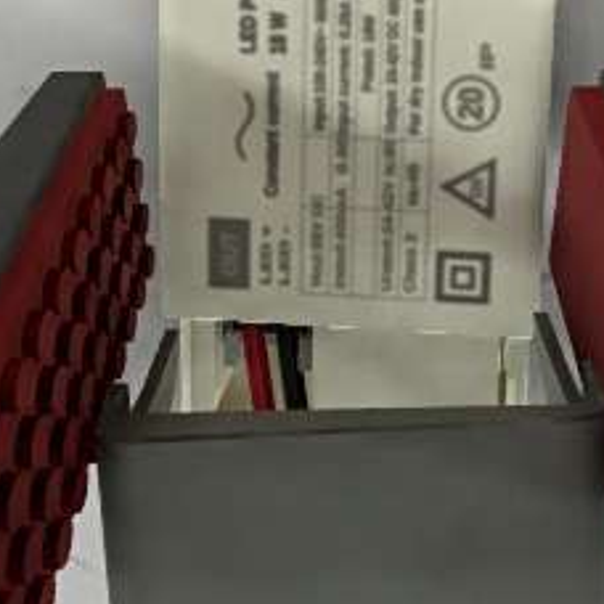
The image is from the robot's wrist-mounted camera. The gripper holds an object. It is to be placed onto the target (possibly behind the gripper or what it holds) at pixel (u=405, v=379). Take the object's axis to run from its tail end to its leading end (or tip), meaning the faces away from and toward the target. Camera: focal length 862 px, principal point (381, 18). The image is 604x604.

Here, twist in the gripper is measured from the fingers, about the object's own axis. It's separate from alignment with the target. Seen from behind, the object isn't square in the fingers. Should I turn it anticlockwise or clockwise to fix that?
clockwise
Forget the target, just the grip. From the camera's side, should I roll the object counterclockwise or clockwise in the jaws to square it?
clockwise
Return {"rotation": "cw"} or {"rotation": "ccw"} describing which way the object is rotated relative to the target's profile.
{"rotation": "ccw"}
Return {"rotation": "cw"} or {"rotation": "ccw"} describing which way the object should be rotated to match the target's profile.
{"rotation": "cw"}
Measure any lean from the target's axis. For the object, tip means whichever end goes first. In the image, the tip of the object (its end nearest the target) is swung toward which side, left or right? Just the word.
left
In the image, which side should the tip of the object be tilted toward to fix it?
Right
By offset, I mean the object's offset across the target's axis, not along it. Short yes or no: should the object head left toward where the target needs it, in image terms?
No
